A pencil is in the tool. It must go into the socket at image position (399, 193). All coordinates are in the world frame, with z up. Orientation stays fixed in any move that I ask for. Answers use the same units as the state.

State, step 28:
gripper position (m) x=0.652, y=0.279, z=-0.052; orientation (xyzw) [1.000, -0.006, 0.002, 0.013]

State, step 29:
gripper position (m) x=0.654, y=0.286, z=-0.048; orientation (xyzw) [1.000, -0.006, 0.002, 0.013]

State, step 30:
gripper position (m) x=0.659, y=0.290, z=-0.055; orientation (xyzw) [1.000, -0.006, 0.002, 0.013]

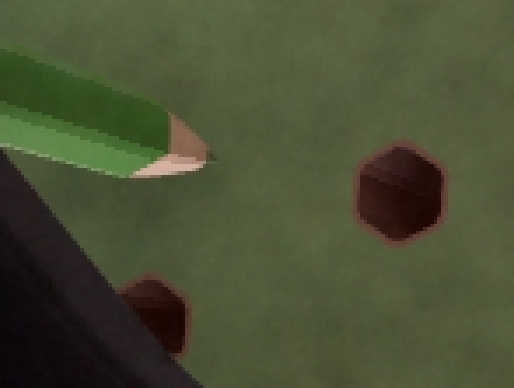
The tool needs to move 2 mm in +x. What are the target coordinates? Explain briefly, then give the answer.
Now at x=0.659, y=0.290, z=-0.055
Move by x=0.002, y=0.000, z=0.000
x: 0.659 + 0.002 = 0.661
y: 0.290 + 0.000 = 0.290
z: -0.055 + 0.000 = -0.055
Answer: x=0.661, y=0.290, z=-0.055

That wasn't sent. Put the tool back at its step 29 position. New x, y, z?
x=0.654, y=0.286, z=-0.048
